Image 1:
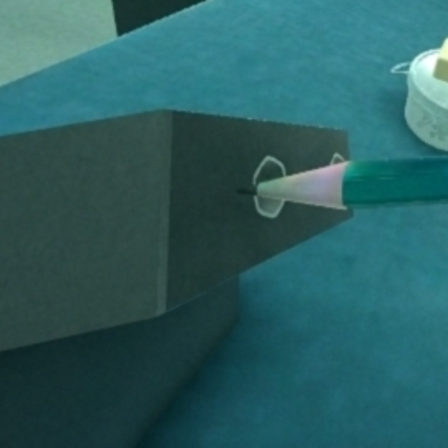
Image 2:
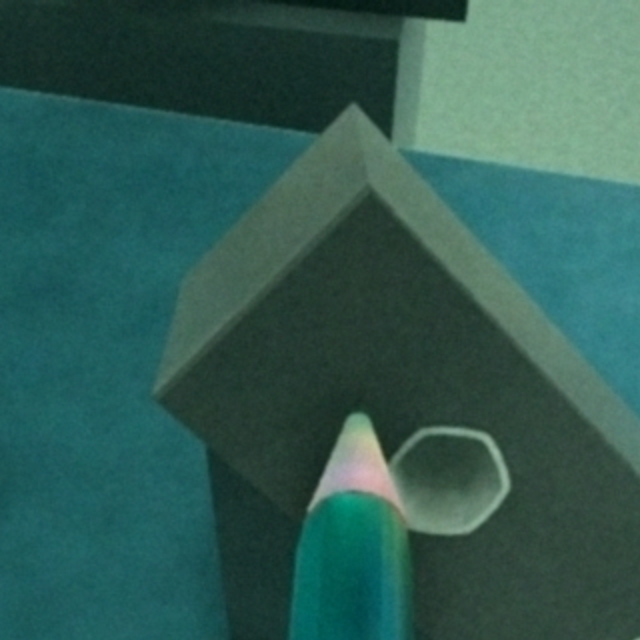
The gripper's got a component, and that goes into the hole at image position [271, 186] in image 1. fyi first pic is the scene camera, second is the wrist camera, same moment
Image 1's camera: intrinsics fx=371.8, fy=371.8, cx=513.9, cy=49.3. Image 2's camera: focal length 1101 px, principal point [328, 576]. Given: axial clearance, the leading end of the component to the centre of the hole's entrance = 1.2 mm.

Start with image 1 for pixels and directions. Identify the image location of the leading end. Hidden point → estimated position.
[237, 190]

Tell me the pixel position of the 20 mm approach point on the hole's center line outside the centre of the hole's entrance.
[387, 164]

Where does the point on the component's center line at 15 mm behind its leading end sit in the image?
[345, 185]

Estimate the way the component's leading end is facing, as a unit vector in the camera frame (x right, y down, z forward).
[-0.99, 0.01, -0.13]

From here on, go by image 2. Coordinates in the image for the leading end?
[358, 400]

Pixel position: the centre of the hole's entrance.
[445, 482]

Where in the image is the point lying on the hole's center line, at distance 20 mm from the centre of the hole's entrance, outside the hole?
[478, 628]

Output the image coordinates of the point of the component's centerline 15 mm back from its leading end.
[355, 526]

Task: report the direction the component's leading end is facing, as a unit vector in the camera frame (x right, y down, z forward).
[0.04, -0.68, 0.74]

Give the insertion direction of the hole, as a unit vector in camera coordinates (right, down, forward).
[-0.02, -0.56, 0.83]

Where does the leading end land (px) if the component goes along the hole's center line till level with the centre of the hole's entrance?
[358, 394]

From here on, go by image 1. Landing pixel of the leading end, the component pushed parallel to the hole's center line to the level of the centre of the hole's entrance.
[229, 192]

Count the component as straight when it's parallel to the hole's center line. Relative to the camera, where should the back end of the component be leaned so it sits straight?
Toward the camera

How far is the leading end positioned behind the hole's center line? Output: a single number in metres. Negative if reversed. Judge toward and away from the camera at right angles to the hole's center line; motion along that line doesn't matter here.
-0.011

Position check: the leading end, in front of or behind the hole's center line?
In front

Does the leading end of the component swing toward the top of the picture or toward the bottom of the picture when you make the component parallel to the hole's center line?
Down

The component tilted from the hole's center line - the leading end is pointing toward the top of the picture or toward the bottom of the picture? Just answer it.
Up
